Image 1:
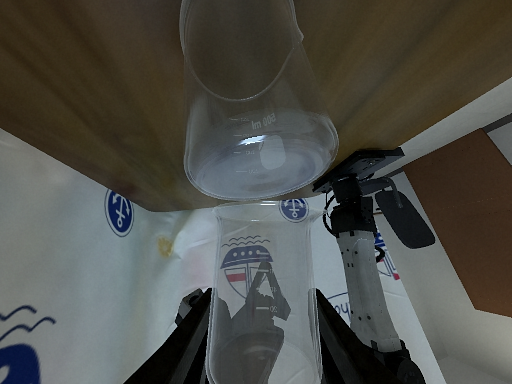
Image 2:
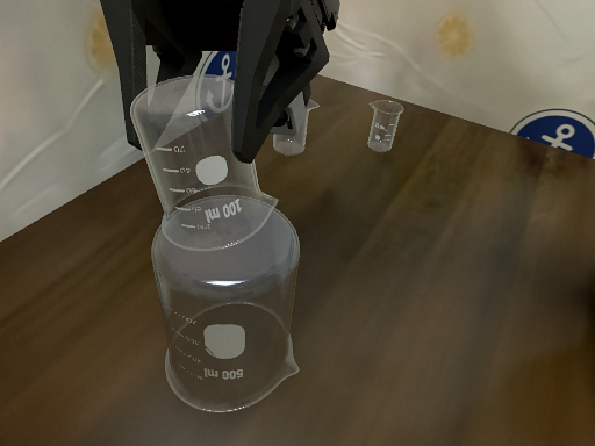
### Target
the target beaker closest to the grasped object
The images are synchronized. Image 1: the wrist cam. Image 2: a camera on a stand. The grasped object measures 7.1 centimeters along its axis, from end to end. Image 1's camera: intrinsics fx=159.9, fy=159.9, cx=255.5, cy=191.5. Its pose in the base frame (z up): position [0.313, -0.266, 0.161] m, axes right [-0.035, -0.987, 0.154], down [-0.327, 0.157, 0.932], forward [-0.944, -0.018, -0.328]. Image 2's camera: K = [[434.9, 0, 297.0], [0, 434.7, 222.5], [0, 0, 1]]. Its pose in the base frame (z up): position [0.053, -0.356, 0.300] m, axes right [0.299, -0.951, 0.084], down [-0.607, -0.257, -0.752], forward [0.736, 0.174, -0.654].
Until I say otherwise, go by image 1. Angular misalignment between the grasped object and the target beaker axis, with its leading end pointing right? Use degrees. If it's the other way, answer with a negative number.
10
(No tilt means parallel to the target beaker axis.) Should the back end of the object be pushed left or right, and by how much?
Right, 10°
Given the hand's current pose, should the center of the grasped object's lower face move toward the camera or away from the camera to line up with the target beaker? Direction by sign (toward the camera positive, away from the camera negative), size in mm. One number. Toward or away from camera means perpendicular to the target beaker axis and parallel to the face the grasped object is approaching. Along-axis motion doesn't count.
4.2
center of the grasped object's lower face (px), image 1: (266, 212)
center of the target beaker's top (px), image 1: (264, 181)
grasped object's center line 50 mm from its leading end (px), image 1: (267, 314)
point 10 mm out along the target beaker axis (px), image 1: (267, 197)
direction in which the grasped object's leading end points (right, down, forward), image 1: [0.02, -0.95, 0.31]
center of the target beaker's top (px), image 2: (227, 234)
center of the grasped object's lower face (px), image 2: (220, 214)
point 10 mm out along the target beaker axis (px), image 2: (226, 221)
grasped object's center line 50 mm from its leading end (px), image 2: (200, 132)
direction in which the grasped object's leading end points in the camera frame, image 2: [0.09, 0.78, 0.62]
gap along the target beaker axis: 17.9 mm
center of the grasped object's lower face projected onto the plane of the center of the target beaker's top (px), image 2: (221, 238)
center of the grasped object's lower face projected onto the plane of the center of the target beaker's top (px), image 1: (261, 184)
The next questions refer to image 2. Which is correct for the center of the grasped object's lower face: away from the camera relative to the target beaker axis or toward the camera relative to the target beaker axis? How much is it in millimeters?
toward, 3.3 mm
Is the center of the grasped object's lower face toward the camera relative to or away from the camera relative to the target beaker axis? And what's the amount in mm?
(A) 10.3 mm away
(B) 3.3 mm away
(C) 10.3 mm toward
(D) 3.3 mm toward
D
